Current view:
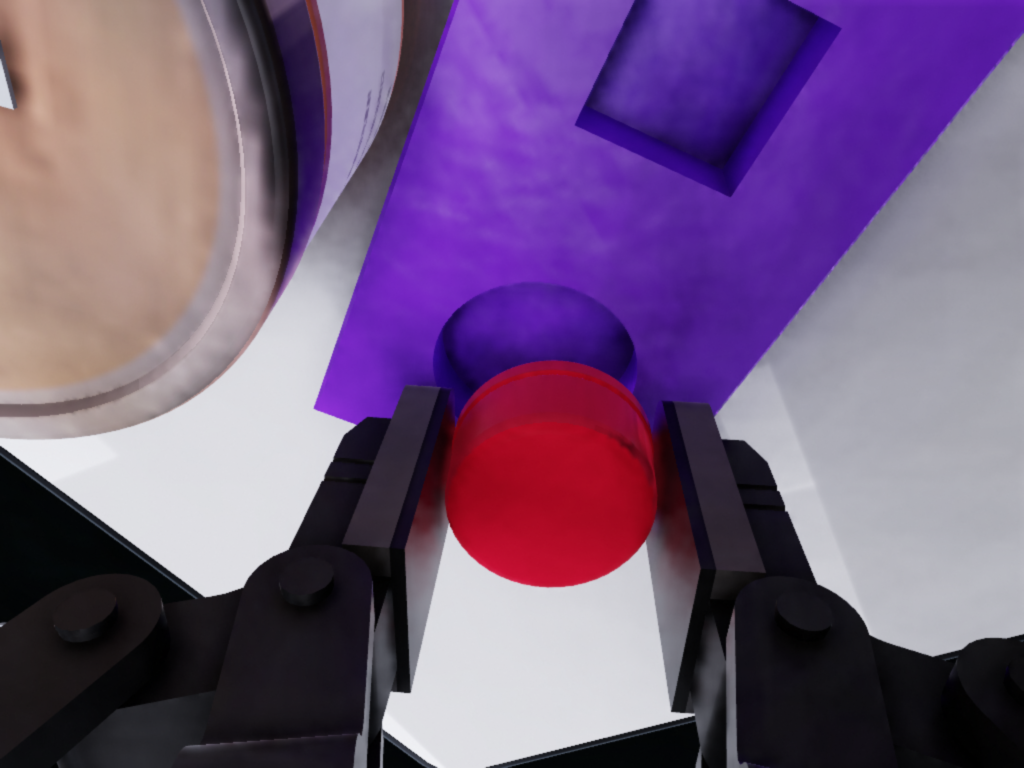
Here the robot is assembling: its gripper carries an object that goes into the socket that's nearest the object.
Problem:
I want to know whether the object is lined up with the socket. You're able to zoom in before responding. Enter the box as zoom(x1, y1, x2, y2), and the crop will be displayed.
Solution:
zoom(390, 110, 790, 510)
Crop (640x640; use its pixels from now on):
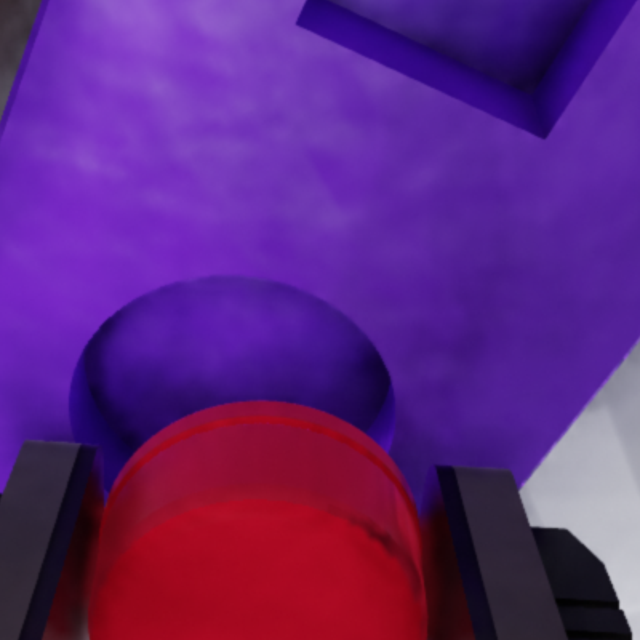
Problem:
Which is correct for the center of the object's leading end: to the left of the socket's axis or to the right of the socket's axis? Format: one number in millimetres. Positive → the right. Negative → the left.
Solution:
4
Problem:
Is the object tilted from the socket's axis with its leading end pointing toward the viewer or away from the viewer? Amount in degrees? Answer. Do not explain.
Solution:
Away, 8°
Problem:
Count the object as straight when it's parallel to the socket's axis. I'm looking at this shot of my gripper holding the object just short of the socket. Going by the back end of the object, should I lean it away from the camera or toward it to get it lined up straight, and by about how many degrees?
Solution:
Away from the camera, 8°
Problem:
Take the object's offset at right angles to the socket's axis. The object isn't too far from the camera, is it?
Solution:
Yes, it is.
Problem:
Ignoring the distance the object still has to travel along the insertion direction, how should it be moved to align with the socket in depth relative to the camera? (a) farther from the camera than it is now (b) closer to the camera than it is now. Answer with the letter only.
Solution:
b
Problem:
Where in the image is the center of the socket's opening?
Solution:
(230, 419)
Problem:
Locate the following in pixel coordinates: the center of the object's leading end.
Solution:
(259, 542)
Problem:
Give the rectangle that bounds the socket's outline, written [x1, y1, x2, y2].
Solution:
[69, 276, 395, 542]
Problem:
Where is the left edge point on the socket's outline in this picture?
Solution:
(64, 404)
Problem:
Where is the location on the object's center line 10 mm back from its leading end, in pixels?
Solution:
(256, 607)
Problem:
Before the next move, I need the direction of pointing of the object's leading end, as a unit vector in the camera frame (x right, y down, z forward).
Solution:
[0.07, -0.49, 0.87]
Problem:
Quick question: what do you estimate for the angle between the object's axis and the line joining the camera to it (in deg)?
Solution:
34°
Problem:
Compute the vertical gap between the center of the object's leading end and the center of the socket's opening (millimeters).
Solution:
12 mm
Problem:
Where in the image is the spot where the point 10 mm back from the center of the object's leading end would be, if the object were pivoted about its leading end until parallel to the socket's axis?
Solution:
(253, 619)
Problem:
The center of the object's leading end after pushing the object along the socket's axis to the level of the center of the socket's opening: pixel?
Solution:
(265, 463)
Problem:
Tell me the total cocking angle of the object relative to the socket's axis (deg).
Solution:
9°
